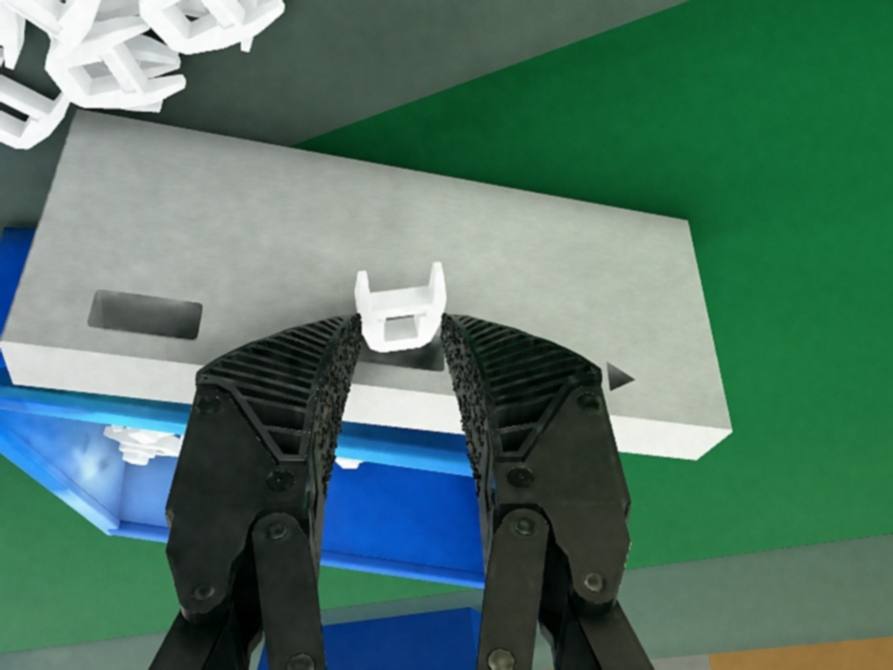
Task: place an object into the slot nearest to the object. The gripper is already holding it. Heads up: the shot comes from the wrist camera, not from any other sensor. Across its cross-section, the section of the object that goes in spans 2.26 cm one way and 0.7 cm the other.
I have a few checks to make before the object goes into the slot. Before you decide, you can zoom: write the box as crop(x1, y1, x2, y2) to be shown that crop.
crop(290, 210, 490, 410)
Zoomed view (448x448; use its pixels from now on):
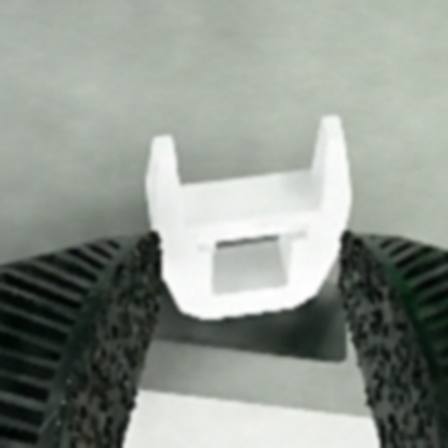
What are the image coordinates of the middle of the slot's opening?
(241, 309)
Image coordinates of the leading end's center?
(244, 293)
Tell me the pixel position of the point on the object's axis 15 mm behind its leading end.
(247, 224)
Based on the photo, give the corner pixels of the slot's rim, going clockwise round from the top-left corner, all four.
(135, 254), (346, 283), (347, 364), (130, 336)
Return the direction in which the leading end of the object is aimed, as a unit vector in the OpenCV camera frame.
[-0.07, 0.54, 0.84]
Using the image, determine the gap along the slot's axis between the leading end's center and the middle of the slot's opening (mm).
4.3
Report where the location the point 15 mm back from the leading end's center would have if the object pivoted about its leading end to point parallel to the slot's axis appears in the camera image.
(272, 227)
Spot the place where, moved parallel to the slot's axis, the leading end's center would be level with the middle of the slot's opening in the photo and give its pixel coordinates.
(237, 310)
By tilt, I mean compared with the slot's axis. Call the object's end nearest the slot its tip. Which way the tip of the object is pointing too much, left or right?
It points too much to the right.
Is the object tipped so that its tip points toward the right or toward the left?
Its tip points toward the right.
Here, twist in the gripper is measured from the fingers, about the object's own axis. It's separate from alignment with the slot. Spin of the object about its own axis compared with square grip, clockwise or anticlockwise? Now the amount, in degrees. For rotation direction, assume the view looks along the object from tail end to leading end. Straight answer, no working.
9.7 degrees anticlockwise
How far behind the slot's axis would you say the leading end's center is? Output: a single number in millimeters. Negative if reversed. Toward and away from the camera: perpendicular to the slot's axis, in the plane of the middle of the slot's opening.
-0.4
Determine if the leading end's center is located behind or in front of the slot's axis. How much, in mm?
0.4 mm in front
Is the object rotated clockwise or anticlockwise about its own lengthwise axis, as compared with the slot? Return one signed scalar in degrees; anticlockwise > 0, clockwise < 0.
11.0
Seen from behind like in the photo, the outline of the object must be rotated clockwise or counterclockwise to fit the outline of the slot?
clockwise
